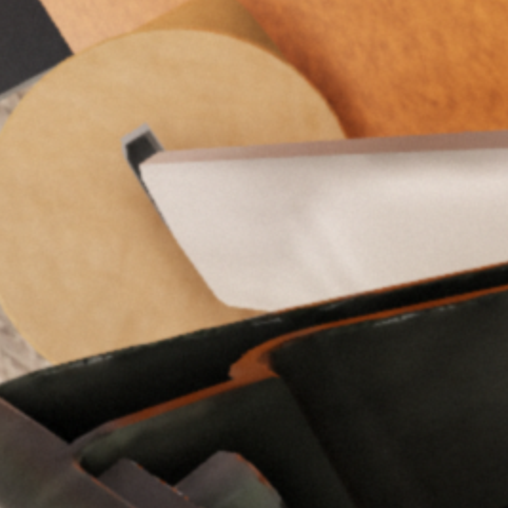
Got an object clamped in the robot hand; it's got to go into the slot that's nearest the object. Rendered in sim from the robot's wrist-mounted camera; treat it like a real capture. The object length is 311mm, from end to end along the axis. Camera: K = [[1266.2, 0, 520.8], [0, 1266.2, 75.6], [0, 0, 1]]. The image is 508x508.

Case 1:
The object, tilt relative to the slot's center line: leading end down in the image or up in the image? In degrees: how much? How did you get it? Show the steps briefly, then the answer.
Leading end at [189, 232]
50 mm back along its center line: [356, 243]
If it were straight, that would be at [237, 236]
The difference has a component of 8.1 px down in the image
At about 7.72 px/mm, that's 8.1 / 7.72 = 1.0 mm
Its rear end leans asin(1.0 / 50) = 1° that way, so its leading end points up in the image
Answer: up, 1°

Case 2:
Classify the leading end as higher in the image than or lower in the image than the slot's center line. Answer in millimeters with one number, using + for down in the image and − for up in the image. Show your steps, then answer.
Leading end at [189, 232], slot at [181, 210]
Gap along the axis ≈ 14.1 mm
Pushed straight in, it lands at [179, 231]
Its miss has a component of 21.2 px down in the image
Scale that way ≈ 5.77 px/mm
Offset = 21.2 / 5.77 = 3.7 mm
Answer: +3.7

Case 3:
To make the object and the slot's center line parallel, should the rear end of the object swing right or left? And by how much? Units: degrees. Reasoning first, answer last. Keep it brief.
Leading end at [189, 232]
50 mm back along its center line: [356, 243]
If it were straight, that would be at [237, 236]
The difference has a component of 123.8 px right
At about 7.62 px/mm, that's 123.8 / 7.62 = 16.2 mm
Its rear end leans asin(16.2 / 50) = 19° that way, so its leading end points left
Answer: left, 19°

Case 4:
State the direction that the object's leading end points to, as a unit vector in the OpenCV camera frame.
[-0.65, 0.06, 0.76]
